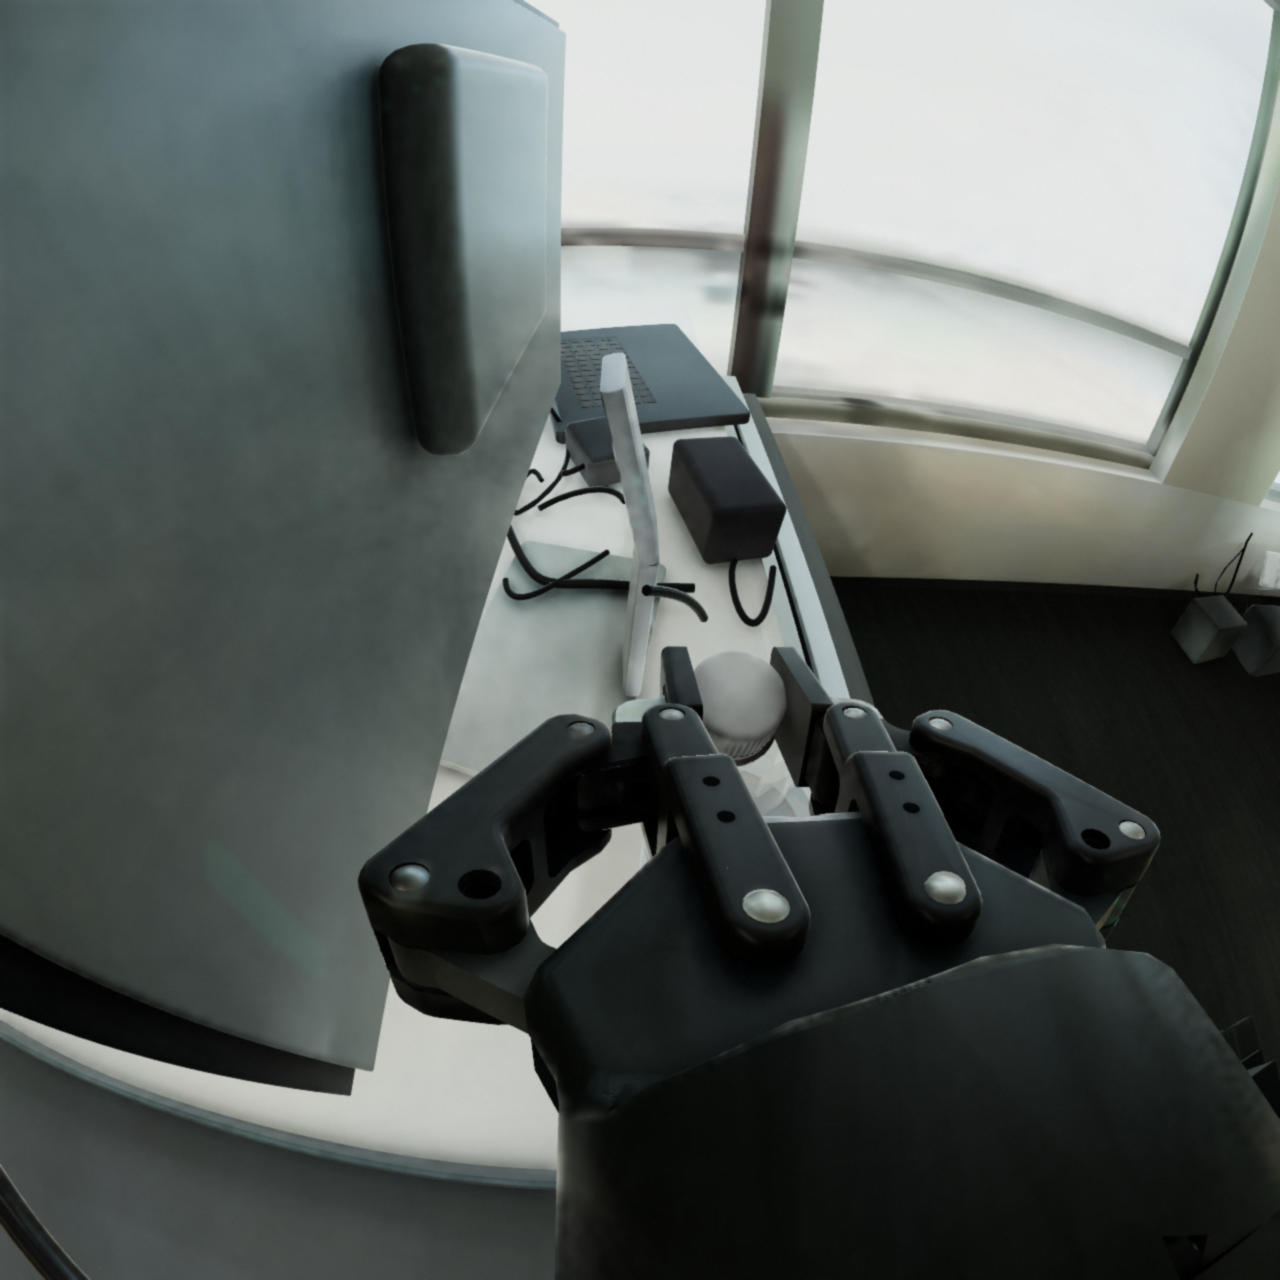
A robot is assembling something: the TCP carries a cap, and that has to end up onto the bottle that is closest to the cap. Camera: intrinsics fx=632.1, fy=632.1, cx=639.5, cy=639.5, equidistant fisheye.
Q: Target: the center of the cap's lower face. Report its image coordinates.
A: (727, 720)
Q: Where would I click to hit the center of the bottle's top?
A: (754, 746)
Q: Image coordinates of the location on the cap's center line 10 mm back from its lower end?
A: (734, 703)
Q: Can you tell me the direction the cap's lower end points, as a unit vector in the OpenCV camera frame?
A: [-0.05, 0.54, 0.84]
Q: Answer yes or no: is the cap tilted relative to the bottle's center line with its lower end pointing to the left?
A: yes
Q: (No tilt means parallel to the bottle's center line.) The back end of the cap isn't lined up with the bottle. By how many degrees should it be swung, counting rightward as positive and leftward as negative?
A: -4°
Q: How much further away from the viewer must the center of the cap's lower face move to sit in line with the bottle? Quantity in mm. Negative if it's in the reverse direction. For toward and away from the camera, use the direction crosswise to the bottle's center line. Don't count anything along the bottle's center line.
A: 7.4
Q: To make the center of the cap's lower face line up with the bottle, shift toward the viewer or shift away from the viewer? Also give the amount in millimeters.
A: away, 7.4 mm
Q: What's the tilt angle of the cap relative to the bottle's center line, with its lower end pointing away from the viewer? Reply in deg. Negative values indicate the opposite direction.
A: 10
